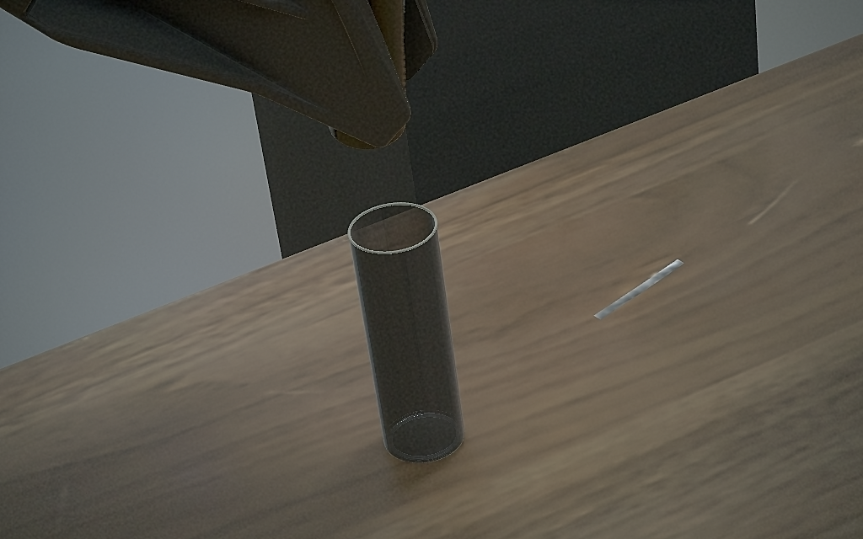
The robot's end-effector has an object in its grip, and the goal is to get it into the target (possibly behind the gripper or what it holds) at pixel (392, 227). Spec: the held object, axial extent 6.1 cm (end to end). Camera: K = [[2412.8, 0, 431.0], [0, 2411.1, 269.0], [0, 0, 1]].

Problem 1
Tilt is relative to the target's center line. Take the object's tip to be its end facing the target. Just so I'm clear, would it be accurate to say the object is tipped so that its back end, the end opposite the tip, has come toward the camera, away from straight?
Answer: Yes
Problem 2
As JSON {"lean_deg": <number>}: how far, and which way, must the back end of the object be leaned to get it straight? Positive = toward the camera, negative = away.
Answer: {"lean_deg": -13.2}
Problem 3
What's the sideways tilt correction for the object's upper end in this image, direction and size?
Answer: Left, 5.3°
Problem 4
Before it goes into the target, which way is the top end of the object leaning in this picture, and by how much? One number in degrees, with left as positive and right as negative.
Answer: -5.3°
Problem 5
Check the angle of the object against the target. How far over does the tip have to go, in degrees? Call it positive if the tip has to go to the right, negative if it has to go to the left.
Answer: +5.3°
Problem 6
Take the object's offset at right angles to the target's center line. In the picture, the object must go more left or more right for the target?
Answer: More right
